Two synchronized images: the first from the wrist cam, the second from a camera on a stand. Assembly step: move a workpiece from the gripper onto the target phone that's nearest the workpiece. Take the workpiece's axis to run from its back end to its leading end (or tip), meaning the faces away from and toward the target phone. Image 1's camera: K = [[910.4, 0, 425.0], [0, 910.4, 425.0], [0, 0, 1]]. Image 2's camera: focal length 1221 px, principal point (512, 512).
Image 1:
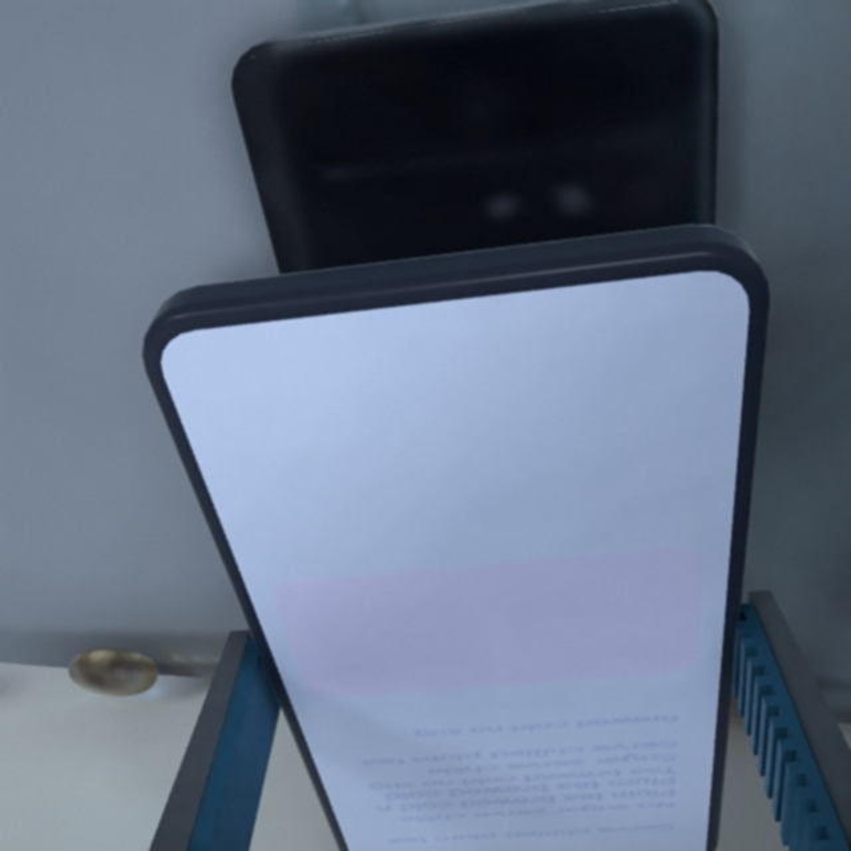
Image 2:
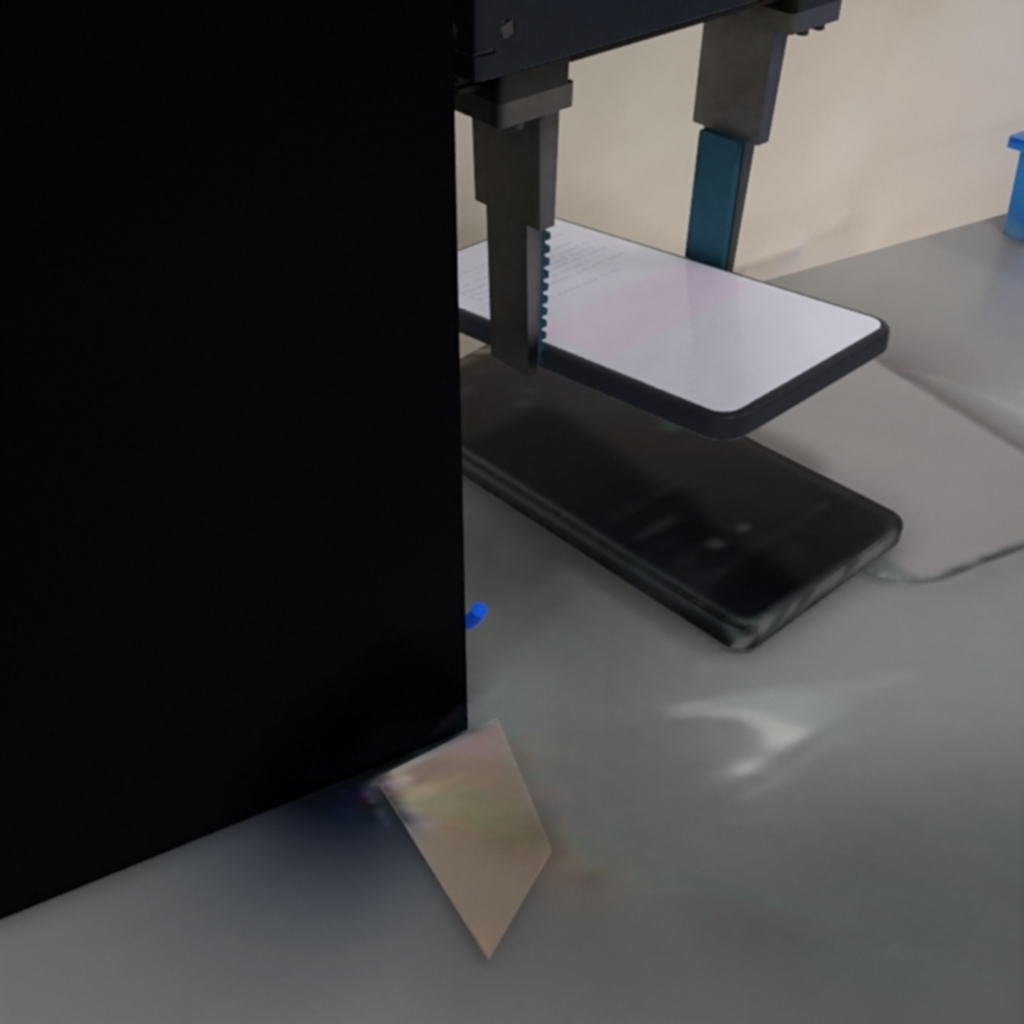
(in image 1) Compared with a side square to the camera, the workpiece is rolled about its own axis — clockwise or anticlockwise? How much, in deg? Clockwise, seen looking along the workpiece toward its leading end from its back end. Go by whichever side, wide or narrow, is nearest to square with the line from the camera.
Anticlockwise, 4°

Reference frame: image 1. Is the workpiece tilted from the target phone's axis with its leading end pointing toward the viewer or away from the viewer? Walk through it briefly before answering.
If it were straight, the workpiece would be seen about 45° from end-on
It's seen about 50° from end-on
Its back end leans 50 - 45 = 5° away from the viewer, so its leading end points toward the viewer
Answer: Toward

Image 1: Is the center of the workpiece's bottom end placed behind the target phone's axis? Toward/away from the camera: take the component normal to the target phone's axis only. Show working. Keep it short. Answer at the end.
Image 1: leading end at (495, 630), target phone at (518, 455)
Image 2: leading end at (622, 321), target phone at (618, 450)
Let g be the gap along the axis, d the offset away from image 1's camera, and s the offset to the right in image 1
s ≈ -6.6 mm
In image 1 it looks 31.2 mm out along the axis: 0.57 g + 0.82 d + 0.02 s = 31.2
In image 2 it looks 41.7 mm out along the axis: 0.83 g + 0.39 d - 0.41 s = 41.7
Solving: g = 43.1 mm, d = 8.2 mm
Answer: Yes

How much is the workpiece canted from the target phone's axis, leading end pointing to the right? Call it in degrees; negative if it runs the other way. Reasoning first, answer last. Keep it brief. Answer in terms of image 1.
Leading end at (495, 630)
10 mm back along its center line: (497, 677)
If it were straight, that would be at (497, 673)
The difference has a component of 0.3 px to the right
At about 5.85 px/mm, that's 0.3 / 5.85 = 0.1 mm
Its back end leans asin(0.1 / 10) = 1° that way, so its leading end points to the left
Answer: -1

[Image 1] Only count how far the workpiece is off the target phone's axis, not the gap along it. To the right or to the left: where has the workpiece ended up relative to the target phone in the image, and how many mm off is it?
To the left, 6.6 mm

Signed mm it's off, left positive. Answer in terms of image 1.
6.6 mm

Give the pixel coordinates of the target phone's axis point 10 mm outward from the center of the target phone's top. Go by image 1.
(520, 482)

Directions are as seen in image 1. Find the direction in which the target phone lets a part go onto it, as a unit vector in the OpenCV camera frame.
[0.04, -0.54, 0.84]

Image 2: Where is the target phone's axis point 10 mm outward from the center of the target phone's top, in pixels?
(619, 426)

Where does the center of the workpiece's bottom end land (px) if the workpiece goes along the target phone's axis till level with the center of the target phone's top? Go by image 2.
(615, 433)

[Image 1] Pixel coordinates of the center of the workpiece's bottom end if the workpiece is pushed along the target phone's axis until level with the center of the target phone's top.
(489, 487)

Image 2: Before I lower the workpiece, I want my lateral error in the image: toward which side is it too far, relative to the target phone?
The left.
